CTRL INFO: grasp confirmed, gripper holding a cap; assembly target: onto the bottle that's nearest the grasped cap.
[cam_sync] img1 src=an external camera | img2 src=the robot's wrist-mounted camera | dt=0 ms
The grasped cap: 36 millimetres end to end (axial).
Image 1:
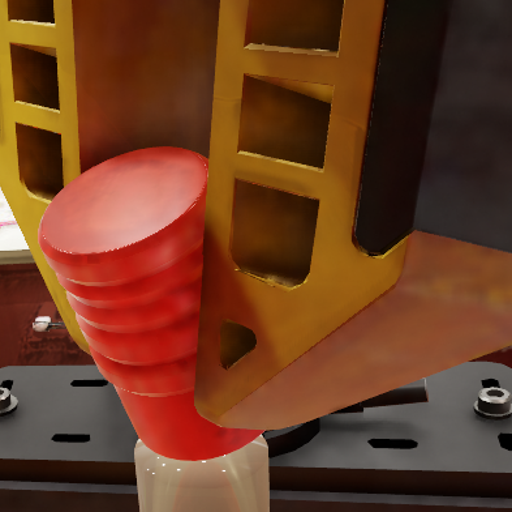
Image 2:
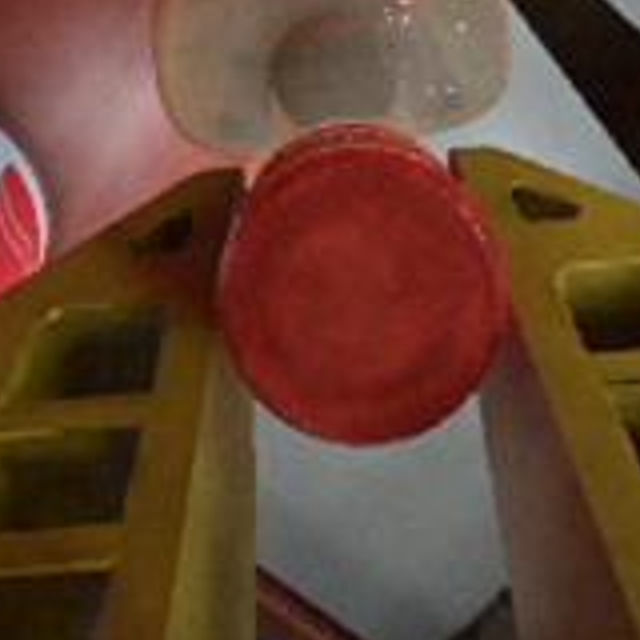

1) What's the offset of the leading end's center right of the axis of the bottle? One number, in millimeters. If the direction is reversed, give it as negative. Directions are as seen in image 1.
+1
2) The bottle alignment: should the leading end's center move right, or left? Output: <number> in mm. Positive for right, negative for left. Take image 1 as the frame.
-1
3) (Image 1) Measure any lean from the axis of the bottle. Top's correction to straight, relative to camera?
12° away from the camera.
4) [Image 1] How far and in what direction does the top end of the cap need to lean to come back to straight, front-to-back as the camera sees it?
12° away from the camera
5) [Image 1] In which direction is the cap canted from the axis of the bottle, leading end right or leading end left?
Right
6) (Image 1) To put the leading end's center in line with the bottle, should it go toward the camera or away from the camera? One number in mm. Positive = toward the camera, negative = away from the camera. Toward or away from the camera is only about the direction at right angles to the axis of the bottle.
+1
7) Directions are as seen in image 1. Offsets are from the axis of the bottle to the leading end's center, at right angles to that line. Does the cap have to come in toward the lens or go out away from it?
in
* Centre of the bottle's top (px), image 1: [199, 449]
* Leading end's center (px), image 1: [207, 406]
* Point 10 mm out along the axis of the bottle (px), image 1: [196, 389]
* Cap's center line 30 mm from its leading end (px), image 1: [138, 240]
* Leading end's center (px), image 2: [350, 211]
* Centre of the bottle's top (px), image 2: [345, 171]
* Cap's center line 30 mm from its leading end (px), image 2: [359, 277]
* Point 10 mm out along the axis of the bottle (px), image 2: [349, 212]
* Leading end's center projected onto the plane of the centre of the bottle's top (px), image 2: [347, 185]
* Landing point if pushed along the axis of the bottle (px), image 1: [209, 444]
